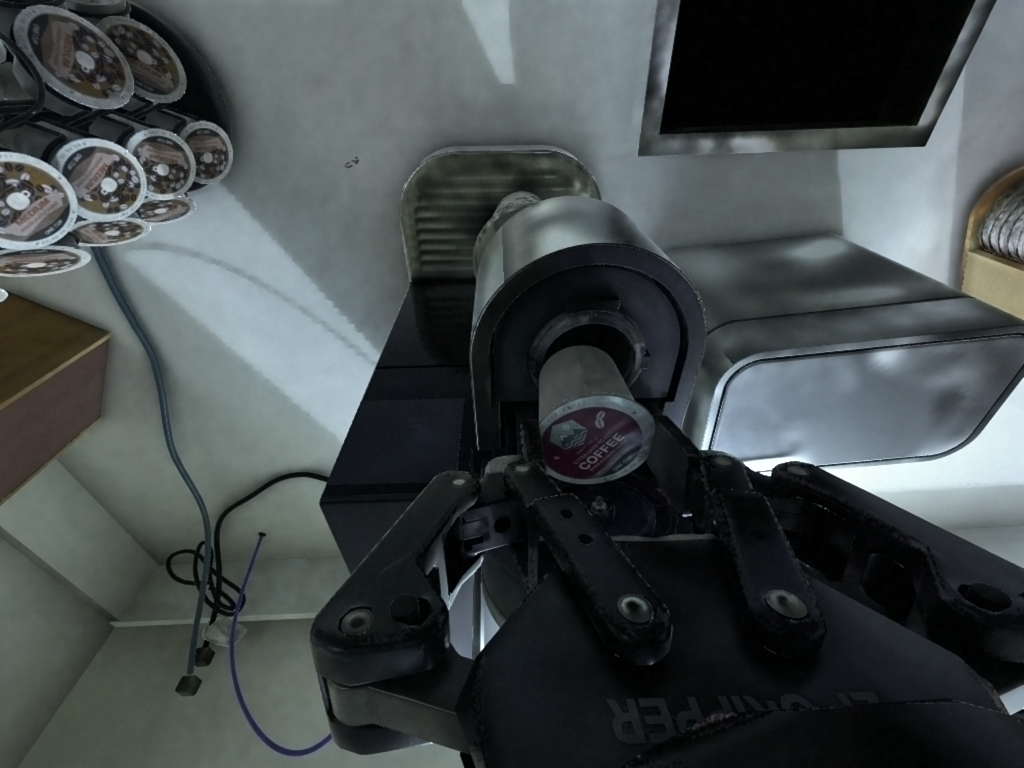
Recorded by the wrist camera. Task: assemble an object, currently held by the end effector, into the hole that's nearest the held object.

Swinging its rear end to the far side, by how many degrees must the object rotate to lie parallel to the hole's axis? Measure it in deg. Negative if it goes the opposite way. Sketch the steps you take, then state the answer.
If it were straight, the object would be seen about 37° from end-on
It's seen about 38° from end-on
Its rear end leans 38 - 37 = 1° to the far side, so its leading end points to the near side
Final answer: -1
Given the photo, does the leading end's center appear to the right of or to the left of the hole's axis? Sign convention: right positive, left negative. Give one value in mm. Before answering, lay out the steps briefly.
Leading end at (577, 377), hole at (588, 365)
Gap along the axis ≈ 7.6 mm
Pushed straight in, it lands at (575, 368)
Its miss has a component of 13.8 px left
Scale that way ≈ 2.04 px/mm
Offset = 13.8 / 2.04 = 6.8 mm
Final answer: -6.8
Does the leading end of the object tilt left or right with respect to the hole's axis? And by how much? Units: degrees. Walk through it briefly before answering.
Leading end at (577, 377)
30 mm back along its center line: (587, 419)
If it were straight, that would be at (588, 418)
The difference has a component of 1.2 px left
At about 2.37 px/mm, that's 1.2 / 2.37 = 0.5 mm
Its rear end leans asin(0.5 / 30) = 1° that way, so its leading end points right
Final answer: 1° right
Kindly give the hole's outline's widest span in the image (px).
94
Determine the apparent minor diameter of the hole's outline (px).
75
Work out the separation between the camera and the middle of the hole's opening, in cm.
21.0 cm
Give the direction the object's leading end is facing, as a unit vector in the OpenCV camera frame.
[-0.02, -0.61, 0.79]
